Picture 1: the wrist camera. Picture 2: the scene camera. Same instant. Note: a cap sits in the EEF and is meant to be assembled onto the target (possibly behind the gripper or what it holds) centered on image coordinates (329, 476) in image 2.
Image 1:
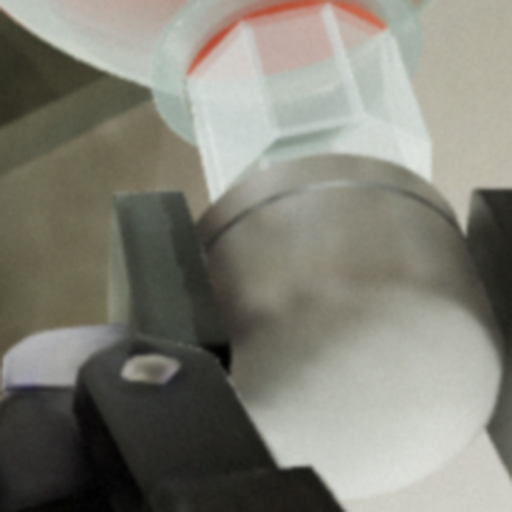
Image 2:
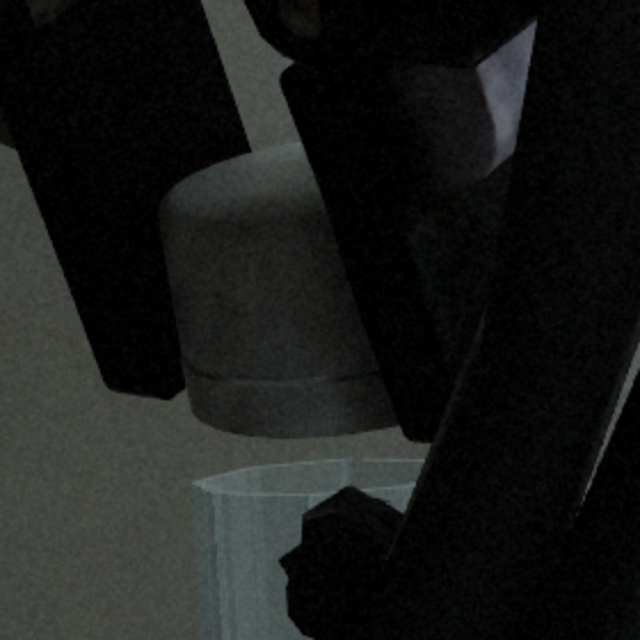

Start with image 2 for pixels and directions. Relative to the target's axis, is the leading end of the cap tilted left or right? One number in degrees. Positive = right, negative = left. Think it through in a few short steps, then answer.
Leading end at [356, 381]
10 mm back along its center line: [339, 277]
If it were straight, that would be at [350, 272]
The difference has a component of 11.3 px left
At about 10.92 px/mm, that's 11.3 / 10.92 = 1.0 mm
Its back end leans asin(1.0 / 10) = 6° that way, so its leading end points right
Final answer: 6

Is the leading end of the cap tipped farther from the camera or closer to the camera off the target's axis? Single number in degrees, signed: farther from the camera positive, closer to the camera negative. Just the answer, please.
12

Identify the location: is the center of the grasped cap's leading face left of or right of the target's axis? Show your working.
Leading end at [356, 381], target at [329, 476]
Gap along the axis ≈ 8.6 mm
Pushed straight on, it lands at [361, 473]
Its miss has a component of 31.9 px right
Scale that way ≈ 10.81 px/mm
Offset = 31.9 / 10.81 = 3.0 mm
Final answer: right
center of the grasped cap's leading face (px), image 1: [320, 270]
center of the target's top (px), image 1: [322, 195]
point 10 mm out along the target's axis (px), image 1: [342, 265]
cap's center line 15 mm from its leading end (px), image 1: [346, 364]
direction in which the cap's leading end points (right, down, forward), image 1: [-0.07, -0.58, 0.81]
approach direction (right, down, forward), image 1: [-0.13, -0.74, 0.66]
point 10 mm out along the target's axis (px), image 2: [323, 368]
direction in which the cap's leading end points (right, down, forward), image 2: [0.15, 0.93, 0.33]
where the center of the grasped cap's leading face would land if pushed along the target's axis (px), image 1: [303, 210]
